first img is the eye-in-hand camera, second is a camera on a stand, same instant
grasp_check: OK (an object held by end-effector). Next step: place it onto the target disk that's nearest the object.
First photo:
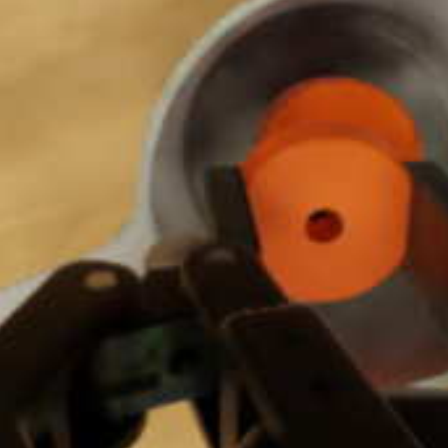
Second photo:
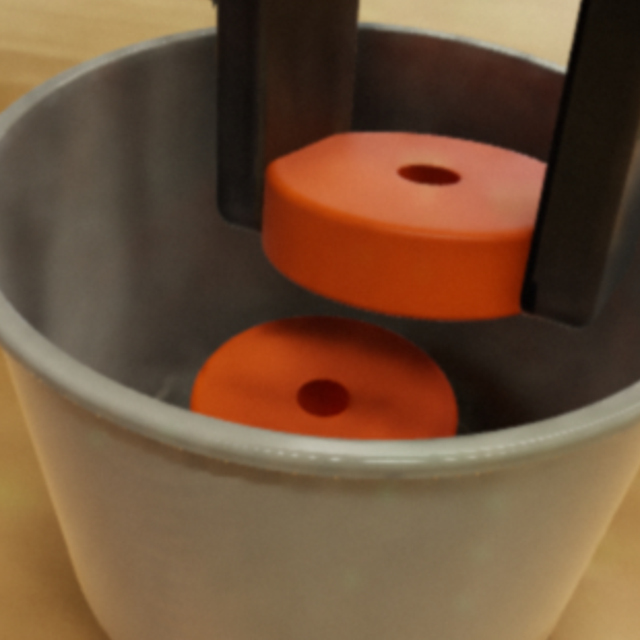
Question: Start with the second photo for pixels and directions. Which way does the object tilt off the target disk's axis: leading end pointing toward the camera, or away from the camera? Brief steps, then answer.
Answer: If it were straight, the object would be seen about 55° from end-on
It's seen about 68° from end-on
Its tail end leans 68 - 55 = 13° away from the camera, so its leading end points toward the camera
Final answer: Toward
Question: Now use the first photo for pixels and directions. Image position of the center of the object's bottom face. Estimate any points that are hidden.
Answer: (315, 202)
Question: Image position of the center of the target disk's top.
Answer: (340, 159)
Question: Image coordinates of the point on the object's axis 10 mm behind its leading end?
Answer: (326, 224)
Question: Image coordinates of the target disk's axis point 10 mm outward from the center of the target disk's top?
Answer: (347, 167)
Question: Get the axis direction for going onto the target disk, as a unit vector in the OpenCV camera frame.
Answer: [0.11, -0.21, 0.97]
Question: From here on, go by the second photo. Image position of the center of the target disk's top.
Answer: (324, 397)
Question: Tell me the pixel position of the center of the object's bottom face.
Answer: (414, 254)
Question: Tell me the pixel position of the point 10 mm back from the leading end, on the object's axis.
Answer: (425, 174)
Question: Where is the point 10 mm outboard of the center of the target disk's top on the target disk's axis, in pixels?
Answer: (328, 342)
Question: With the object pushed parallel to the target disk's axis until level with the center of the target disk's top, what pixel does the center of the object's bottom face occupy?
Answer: (393, 402)
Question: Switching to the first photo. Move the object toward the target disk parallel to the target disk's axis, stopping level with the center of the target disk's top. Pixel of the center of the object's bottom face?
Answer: (303, 178)
